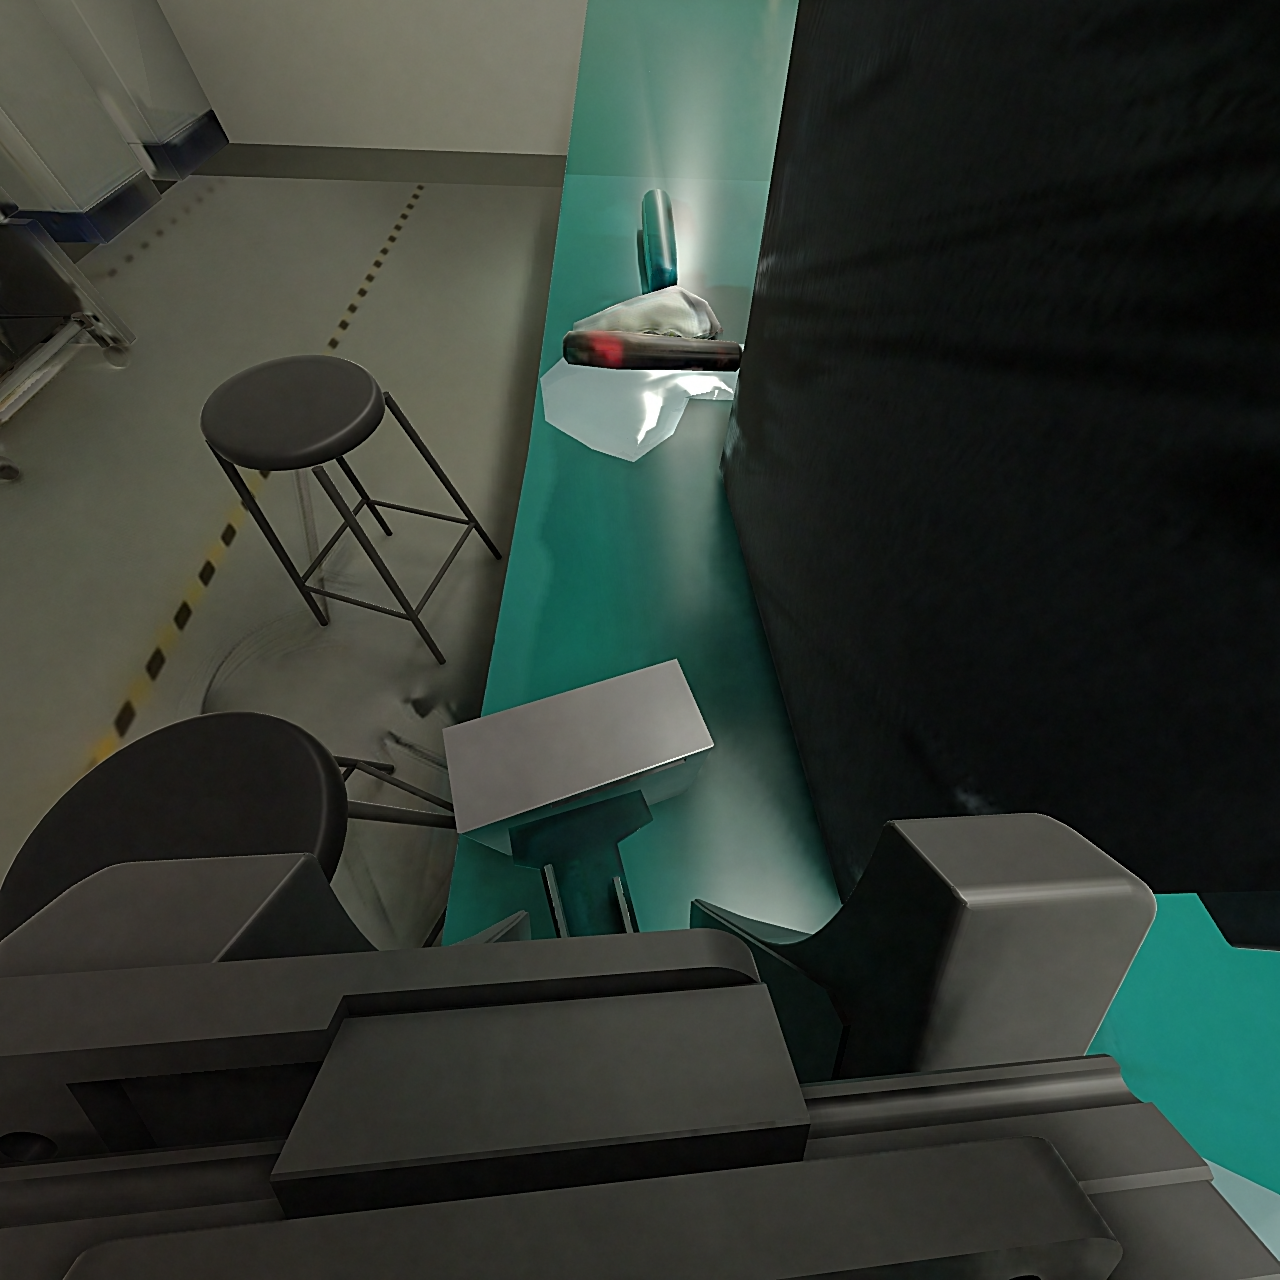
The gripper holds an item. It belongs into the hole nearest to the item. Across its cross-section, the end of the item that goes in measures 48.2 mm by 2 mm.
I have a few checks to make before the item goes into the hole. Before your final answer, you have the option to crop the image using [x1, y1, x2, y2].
[370, 610, 790, 1030]
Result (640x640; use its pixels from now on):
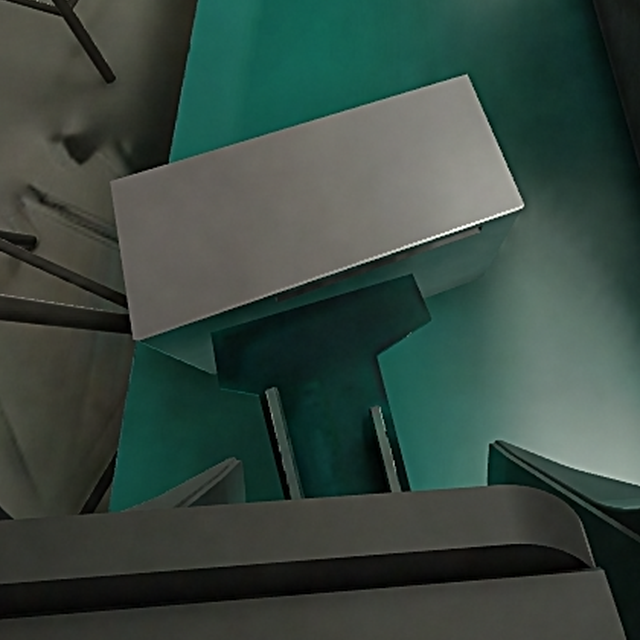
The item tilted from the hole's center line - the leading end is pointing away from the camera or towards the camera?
away
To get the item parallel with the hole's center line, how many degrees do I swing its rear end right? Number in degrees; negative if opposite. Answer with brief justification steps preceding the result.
Leading end at (314, 300)
30 mm back along its center line: (350, 440)
If it were straight, that would be at (352, 440)
The difference has a component of 1.1 px left
At about 4.9 px/mm, that's 1.1 / 4.9 = 0.2 mm
Its rear end leans asin(0.2 / 30) = 0° that way
=> 0
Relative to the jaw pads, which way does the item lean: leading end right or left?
left
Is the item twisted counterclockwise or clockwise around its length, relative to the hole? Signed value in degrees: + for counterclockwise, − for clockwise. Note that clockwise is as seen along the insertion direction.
-3
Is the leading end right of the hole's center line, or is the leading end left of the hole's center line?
left
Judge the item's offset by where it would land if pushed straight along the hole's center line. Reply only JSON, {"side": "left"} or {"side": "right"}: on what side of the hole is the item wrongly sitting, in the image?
{"side": "left"}
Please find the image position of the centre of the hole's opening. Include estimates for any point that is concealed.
(381, 263)
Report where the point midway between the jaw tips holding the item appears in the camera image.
(362, 469)
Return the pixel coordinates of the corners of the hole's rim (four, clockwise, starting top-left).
(274, 297), (482, 225), (479, 232), (277, 302)
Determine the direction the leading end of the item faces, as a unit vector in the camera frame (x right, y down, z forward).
[-0.32, -0.79, 0.52]
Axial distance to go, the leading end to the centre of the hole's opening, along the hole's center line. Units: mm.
3.4 mm
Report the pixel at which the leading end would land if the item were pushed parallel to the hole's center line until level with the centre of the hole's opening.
(310, 286)
